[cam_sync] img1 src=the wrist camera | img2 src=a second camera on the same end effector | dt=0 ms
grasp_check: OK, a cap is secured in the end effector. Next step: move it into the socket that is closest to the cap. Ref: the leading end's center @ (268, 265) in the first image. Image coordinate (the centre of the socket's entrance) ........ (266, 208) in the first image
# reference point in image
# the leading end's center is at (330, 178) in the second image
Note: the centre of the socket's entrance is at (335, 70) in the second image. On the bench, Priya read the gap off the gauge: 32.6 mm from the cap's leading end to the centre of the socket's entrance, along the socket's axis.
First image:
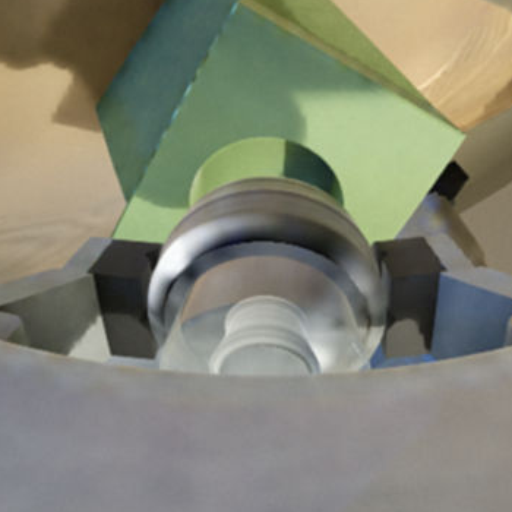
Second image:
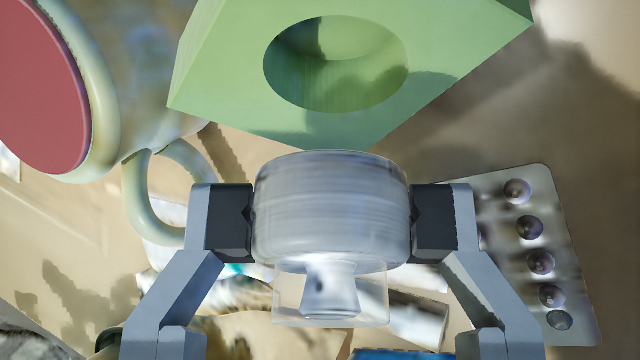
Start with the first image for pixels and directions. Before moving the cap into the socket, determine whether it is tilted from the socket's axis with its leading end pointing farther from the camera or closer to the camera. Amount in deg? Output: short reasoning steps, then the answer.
Leading end at (268, 265)
30 mm back along its center line: (265, 357)
If it were straight, that would be at (267, 374)
The difference has a component of 15.9 px closer to the camera
At about 4.15 px/mm, that's 15.9 / 4.15 = 3.8 mm
Its back end leans asin(3.8 / 30) = 7° that way, so its leading end points farther from the camera
=> Farther, 7°
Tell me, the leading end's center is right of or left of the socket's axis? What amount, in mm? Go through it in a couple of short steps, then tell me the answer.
Leading end at (268, 265), socket at (266, 208)
Gap along the axis ≈ 32.6 mm
Pushed straight in, it lands at (270, 194)
Its miss has a component of 3.5 px right
Scale that way ≈ 3.74 px/mm
Offset = 3.5 / 3.74 = 0.9 mm
=> Right, 0.9 mm
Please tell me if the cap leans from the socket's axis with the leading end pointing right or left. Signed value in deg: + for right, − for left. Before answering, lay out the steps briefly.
Leading end at (268, 265)
30 mm back along its center line: (265, 357)
If it were straight, that would be at (267, 374)
The difference has a component of 1.9 px left
At about 6.8 px/mm, that's 1.9 / 6.8 = 0.3 mm
Its back end leans asin(0.3 / 30) = 1° that way, so its leading end points right
=> 1
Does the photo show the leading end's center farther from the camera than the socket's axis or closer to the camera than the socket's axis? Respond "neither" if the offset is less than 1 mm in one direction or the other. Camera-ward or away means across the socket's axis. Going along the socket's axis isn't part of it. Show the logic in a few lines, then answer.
The first image: leading end at (268, 265), socket at (266, 208)
The second image: leading end at (330, 178), socket at (335, 70)
Let g be the gap along the axis, d the offset away from the first image's camera, and s the offset to the right in the first image
s ≈ 0.9 mm
In the first image it looks 11.8 mm out along the axis: 0.49 g + 0.87 d - 0.01 s = 11.8
In the second image it looks 27.8 mm out along the axis: 0.76 g - 0.64 d - 0.05 s = 27.8
Solving: g = 32.6 mm, d = -4.8 mm
=> Closer
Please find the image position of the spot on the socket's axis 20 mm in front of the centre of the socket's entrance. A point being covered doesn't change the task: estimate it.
(264, 249)
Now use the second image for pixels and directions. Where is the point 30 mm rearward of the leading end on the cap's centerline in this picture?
(330, 293)
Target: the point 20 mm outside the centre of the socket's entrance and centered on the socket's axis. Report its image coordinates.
(335, 128)
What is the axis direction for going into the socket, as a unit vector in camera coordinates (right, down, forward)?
[0.02, -0.89, 0.46]
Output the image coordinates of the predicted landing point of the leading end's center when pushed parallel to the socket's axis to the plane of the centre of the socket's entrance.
(331, 80)
